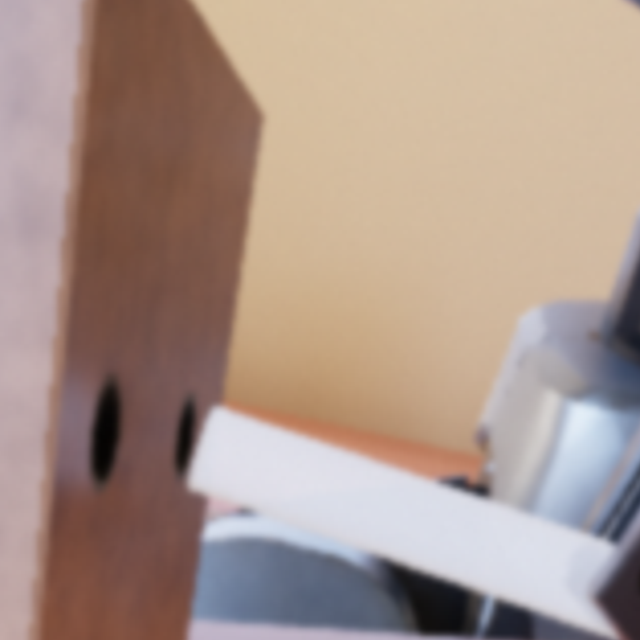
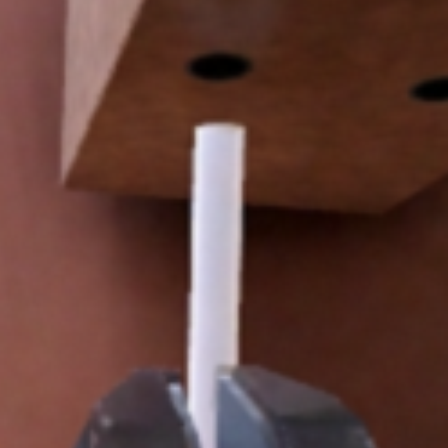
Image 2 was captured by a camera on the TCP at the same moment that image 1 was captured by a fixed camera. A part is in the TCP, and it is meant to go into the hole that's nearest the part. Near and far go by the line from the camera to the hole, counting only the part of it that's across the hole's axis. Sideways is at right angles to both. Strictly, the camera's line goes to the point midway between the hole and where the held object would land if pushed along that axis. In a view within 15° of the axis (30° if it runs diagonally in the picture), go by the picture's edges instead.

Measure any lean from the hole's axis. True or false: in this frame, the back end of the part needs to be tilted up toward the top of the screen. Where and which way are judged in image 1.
True
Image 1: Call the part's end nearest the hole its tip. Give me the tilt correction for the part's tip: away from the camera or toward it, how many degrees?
Away from the camera, 3°
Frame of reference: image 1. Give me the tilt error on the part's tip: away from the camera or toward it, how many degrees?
Toward the camera, 3°
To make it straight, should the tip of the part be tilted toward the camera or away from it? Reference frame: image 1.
The tip should be tilted 3° away from the camera.
